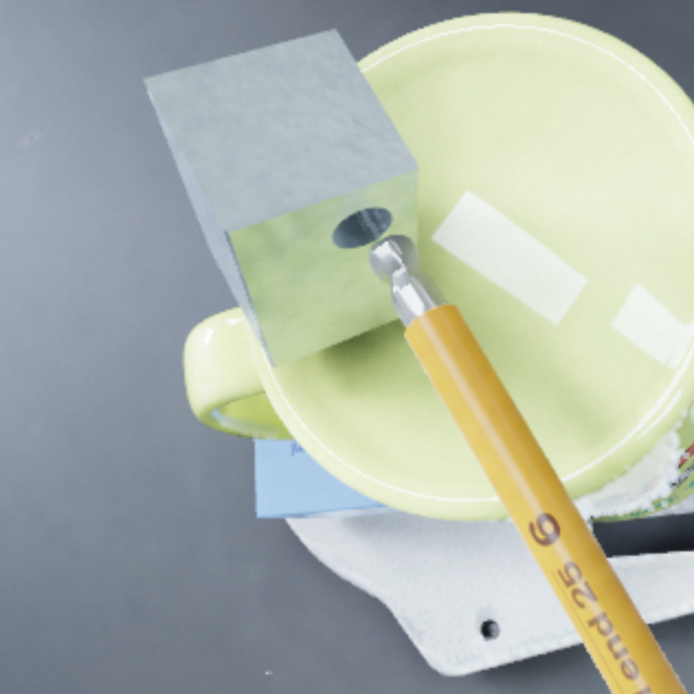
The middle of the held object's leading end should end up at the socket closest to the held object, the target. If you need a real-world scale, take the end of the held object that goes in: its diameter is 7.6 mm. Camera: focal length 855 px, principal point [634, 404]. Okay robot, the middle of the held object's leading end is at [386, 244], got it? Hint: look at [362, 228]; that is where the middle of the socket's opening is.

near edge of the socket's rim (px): [353, 213]
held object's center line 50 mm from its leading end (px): [584, 584]
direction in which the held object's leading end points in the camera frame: [-0.52, -0.85, 0.13]
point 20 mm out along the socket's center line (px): [436, 355]
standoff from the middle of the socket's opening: 3.4 mm
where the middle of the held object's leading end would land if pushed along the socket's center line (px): [374, 223]
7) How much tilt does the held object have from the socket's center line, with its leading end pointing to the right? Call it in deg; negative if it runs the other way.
-0.1
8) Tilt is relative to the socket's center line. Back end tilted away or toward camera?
away
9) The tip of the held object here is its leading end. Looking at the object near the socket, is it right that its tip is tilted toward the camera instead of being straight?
Yes
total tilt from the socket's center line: 4.5 degrees
